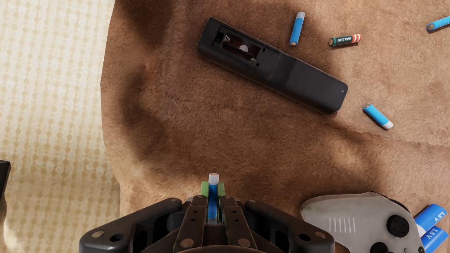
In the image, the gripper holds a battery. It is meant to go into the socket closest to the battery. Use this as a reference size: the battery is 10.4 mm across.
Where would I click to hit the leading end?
[211, 217]
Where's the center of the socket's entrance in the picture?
[211, 220]
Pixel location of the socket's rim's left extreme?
[205, 219]
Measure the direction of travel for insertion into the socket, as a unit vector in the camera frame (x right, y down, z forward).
[-0.08, 1.00, -0.01]
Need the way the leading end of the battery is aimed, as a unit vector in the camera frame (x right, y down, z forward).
[-0.06, 1.00, -0.02]
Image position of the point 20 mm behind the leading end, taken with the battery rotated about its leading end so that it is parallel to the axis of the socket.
[212, 198]
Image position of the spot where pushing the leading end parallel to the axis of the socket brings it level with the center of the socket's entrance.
[211, 218]
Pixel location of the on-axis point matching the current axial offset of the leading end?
[211, 219]
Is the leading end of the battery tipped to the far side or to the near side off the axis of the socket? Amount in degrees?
0°
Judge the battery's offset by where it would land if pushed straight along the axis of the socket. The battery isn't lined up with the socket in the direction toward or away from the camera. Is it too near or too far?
Too far
